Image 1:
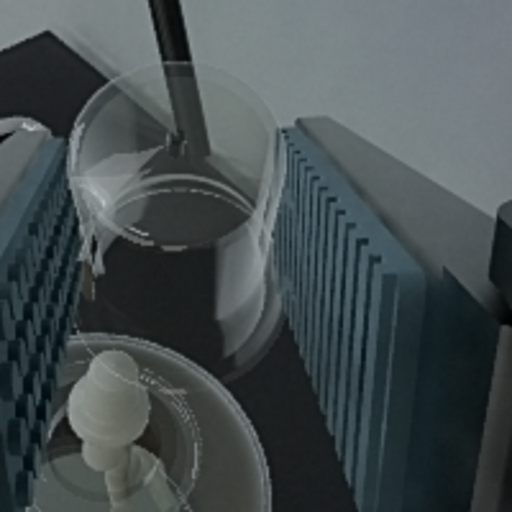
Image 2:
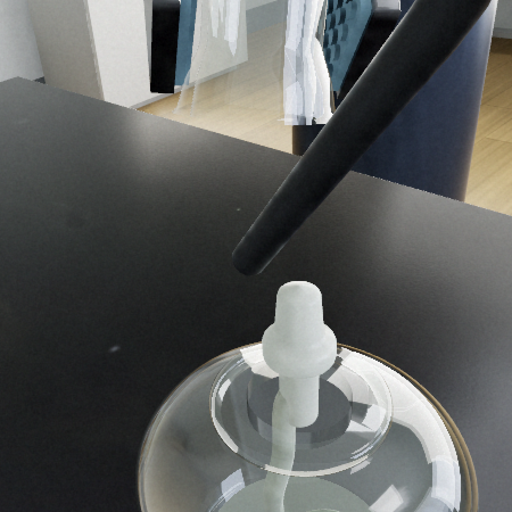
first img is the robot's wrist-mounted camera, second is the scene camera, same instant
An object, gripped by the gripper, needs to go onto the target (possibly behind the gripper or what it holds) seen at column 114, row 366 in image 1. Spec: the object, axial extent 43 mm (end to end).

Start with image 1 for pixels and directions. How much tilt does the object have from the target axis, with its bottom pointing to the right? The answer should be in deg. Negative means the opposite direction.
+6
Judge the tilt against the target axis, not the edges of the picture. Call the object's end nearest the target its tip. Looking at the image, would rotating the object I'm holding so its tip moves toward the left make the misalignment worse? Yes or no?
No
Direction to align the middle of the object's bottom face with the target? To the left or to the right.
left
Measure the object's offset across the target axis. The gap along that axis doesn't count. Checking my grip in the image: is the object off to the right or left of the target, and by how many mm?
Right, 8.8 mm
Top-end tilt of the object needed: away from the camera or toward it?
The top end needs tilting 16° away from the camera.
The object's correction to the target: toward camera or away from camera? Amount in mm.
Away from camera, 7.3 mm.
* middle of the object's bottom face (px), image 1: (178, 288)
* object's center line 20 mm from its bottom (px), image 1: (177, 231)
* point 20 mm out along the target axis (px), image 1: (122, 308)
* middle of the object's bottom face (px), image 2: (254, 118)
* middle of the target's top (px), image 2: (298, 287)
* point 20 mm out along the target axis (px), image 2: (298, 210)
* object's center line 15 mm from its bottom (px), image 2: (260, 41)
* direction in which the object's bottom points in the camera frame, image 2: [-0.05, 0.95, 0.31]
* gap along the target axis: 37.9 mm
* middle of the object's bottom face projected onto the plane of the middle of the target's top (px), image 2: (260, 270)
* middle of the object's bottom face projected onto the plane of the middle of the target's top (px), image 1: (152, 404)
